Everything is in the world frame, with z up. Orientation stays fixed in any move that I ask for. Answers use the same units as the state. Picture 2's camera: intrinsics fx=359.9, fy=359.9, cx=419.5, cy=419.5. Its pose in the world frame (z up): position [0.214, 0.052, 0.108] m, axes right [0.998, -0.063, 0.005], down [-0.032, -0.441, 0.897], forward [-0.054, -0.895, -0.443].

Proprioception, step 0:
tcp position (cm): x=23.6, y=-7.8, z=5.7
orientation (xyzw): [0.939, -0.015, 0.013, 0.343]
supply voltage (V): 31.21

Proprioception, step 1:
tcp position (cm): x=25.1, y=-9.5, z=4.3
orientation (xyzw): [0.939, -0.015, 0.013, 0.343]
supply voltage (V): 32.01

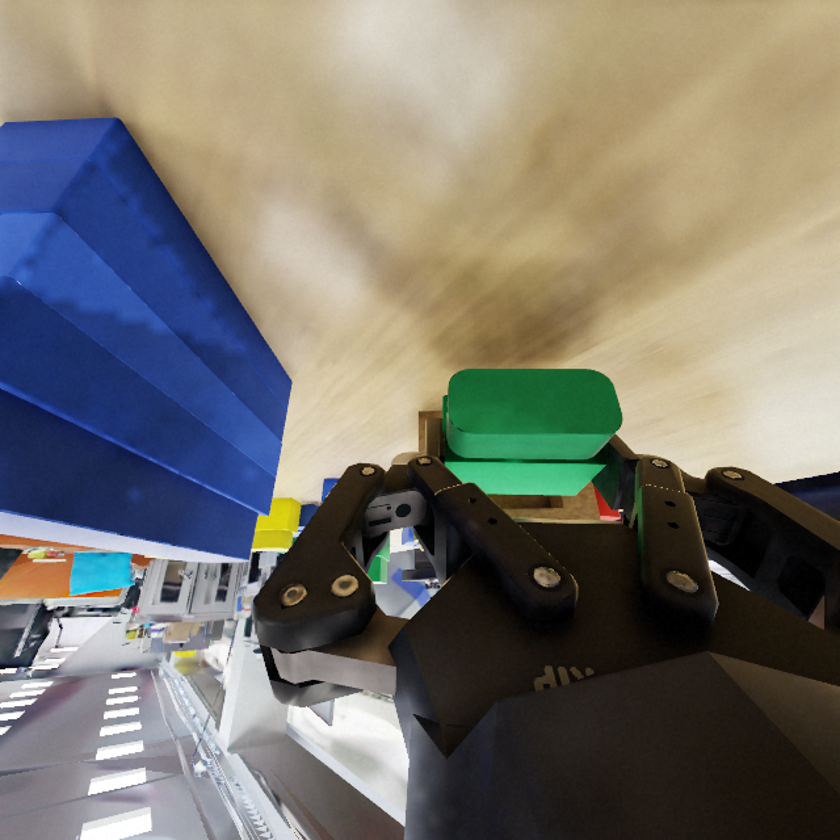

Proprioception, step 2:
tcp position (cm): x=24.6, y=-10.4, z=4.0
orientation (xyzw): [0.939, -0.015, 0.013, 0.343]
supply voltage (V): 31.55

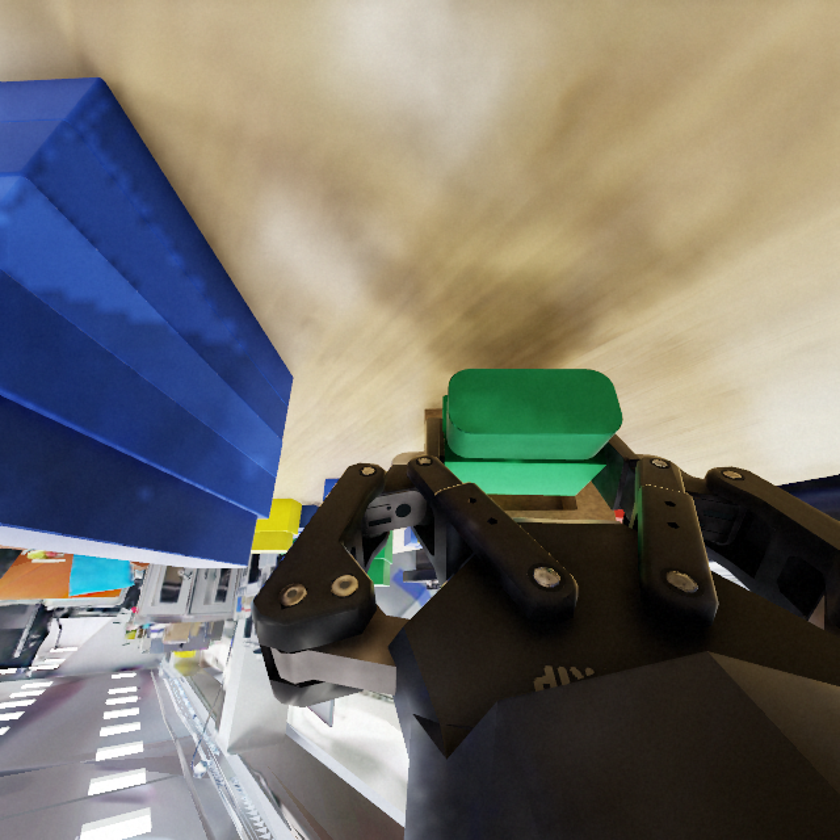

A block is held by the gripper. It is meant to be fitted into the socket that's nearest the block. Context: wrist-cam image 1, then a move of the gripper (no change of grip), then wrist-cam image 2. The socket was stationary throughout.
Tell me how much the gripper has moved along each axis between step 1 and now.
x=-0.5, y=-0.9, z=-0.3

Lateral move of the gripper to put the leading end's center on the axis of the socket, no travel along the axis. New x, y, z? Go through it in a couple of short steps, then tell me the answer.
Now at x=24.6, y=-10.4, z=4.0
Move by x=0.9, y=0.0, z=0.0
x: 24.6 + 0.9 = 25.5
y: -10.4 + 0.0 = -10.4
z: 4.0 + 0.0 = 4.0
Answer: x=25.5, y=-10.4, z=4.0
